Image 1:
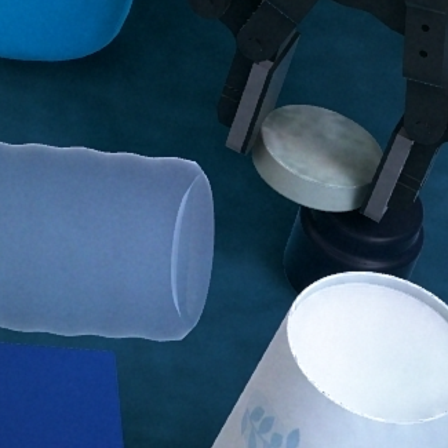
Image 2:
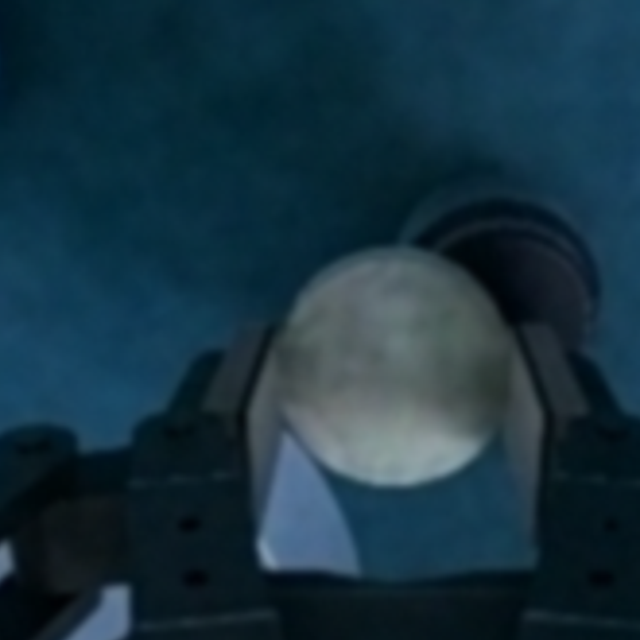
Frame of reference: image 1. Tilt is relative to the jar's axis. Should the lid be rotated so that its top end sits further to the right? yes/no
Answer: no
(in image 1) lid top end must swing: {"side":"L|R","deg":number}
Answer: {"side":"L","deg":2}
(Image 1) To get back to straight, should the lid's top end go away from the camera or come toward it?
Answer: Toward
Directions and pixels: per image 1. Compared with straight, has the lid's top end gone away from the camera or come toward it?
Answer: Away
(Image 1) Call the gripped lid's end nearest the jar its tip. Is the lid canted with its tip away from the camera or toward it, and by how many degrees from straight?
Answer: Tip toward the camera, 8°
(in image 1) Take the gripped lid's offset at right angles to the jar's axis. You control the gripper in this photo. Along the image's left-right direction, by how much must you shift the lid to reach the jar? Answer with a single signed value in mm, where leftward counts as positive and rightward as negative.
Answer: -20.1 mm
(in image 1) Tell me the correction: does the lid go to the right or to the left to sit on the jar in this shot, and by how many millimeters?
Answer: To the right, 20.1 millimeters
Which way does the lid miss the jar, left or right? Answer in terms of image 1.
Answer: left
